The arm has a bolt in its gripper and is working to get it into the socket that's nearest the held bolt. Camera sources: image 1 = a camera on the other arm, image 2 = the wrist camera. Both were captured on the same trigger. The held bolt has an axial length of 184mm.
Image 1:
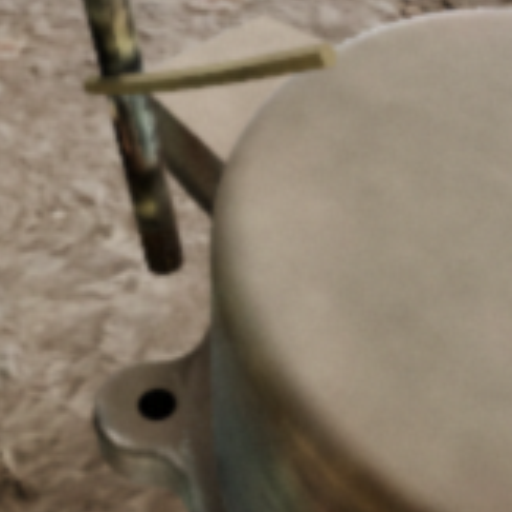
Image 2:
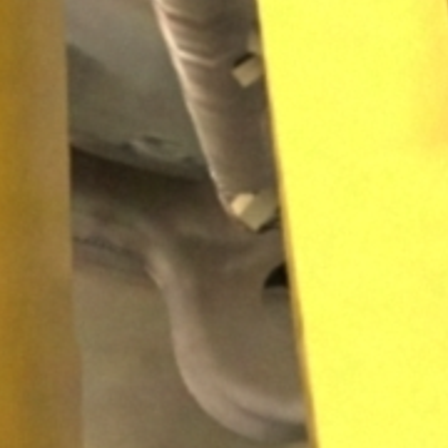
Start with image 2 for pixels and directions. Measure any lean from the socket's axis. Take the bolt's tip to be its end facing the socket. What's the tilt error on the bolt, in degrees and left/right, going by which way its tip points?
9.8° right
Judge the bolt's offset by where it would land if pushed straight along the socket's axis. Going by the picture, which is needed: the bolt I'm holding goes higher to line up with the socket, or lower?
lower
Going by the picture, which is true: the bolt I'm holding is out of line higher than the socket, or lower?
higher
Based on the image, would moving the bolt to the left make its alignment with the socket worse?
Yes
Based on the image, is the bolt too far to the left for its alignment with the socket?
Yes
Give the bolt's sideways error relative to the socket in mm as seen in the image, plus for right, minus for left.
-6.7 mm
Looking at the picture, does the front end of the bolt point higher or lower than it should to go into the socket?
higher
